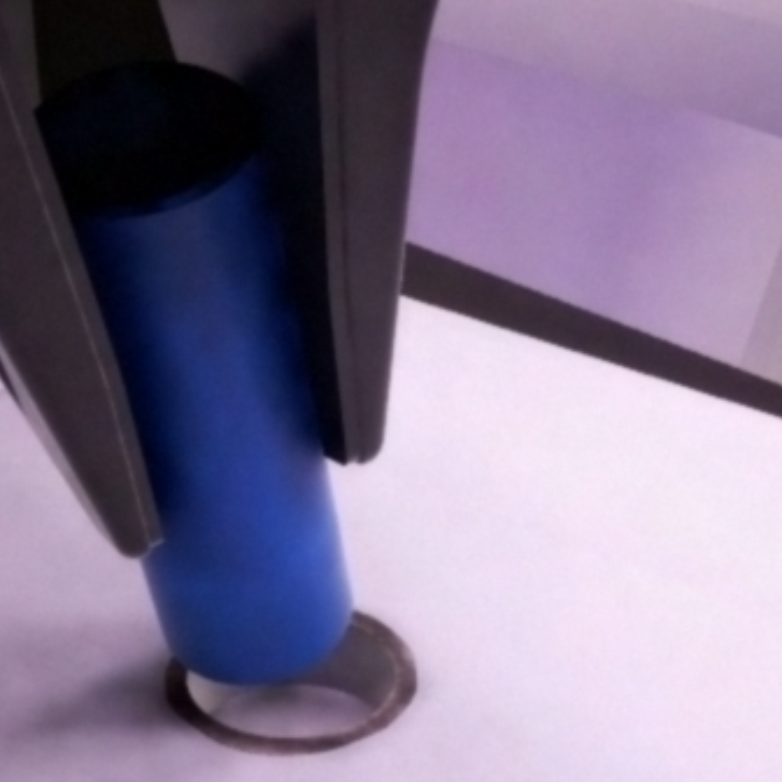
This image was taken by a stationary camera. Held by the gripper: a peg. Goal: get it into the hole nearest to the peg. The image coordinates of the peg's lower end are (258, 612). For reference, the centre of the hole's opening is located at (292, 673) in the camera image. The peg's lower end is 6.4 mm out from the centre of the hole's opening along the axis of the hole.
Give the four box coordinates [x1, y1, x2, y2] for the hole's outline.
[187, 614, 394, 737]

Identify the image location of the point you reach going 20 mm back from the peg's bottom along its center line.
(215, 444)

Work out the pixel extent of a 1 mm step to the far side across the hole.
7.0

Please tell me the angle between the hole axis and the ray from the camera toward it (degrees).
53

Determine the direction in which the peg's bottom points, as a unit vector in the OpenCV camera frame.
[0.07, 0.63, 0.78]

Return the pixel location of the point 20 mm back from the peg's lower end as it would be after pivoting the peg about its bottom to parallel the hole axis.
(252, 399)

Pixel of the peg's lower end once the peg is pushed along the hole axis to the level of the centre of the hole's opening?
(259, 674)

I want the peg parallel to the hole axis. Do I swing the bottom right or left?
Left

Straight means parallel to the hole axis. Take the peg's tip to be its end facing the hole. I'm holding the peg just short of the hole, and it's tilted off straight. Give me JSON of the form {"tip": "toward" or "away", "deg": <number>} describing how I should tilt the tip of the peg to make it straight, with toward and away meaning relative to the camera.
{"tip": "toward", "deg": 16}

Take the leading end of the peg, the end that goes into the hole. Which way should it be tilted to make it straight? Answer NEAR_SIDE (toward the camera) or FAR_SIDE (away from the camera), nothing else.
NEAR_SIDE

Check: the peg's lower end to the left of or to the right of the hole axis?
Left
